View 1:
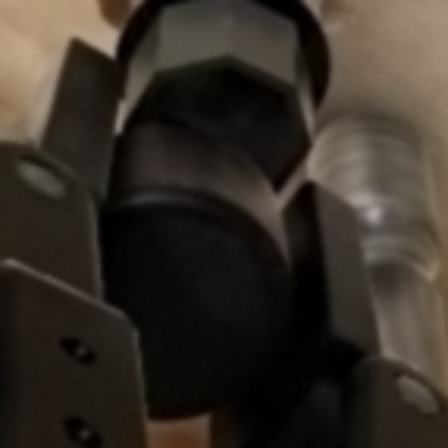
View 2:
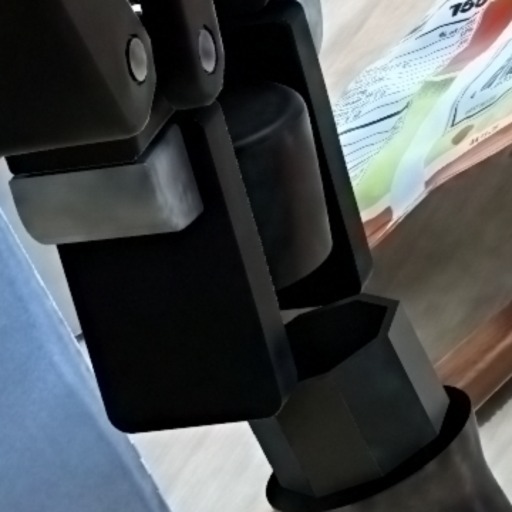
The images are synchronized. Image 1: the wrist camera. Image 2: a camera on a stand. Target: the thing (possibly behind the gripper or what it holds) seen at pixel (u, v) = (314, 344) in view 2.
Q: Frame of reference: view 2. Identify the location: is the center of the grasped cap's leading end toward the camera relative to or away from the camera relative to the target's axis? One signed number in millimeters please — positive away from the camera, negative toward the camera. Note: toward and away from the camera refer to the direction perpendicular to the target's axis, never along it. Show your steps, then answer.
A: View 2: leading end at [220, 265], target at [314, 344]
View 1: leading end at [163, 235], target at [218, 137]
Let g be the gap along the axis, d the offset away from view 2's camera, and s the offset to the right in view 2
s ≈ -5.6 mm
In view 2 it looks 13.2 mm out along the axis: 0.93 g + 0.37 d = 13.2
In view 1 it looks -5.7 mm across the axis (right is positive): -1.0 d + 0.08 s = -5.7
Solving: g = 12.1 mm, d = 5.3 mm
So: 5.3

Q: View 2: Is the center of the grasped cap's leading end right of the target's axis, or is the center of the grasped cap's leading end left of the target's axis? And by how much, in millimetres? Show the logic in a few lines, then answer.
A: Leading end at [220, 265], target at [314, 344]
Gap along the axis ≈ 12.2 mm
Pushed straight on, it lands at [265, 351]
Its miss has a component of 47.5 px left
Scale that way ≈ 8.52 px/mm
Offset = 47.5 / 8.52 = 5.6 mm
So: Left, 5.6 mm

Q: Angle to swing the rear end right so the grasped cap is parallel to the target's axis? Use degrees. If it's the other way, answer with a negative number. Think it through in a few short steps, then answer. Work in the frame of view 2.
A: Leading end at [220, 265]
10 mm back along its center line: [202, 187]
If it were straight, that would be at [183, 193]
The difference has a component of 19.9 px right
At about 8.61 px/mm, that's 19.9 / 8.61 = 2.3 mm
Its rear end leans asin(2.3 / 10) = 13° that way, so its leading end points left
So: -13
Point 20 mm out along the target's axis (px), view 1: [214, 246]
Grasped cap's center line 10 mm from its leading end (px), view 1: [162, 276]
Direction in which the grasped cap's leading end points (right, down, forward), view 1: [0.01, -0.47, 0.88]
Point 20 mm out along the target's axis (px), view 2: [240, 200]
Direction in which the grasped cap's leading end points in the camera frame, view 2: [0.21, 0.91, 0.36]
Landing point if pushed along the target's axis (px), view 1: [168, 171]
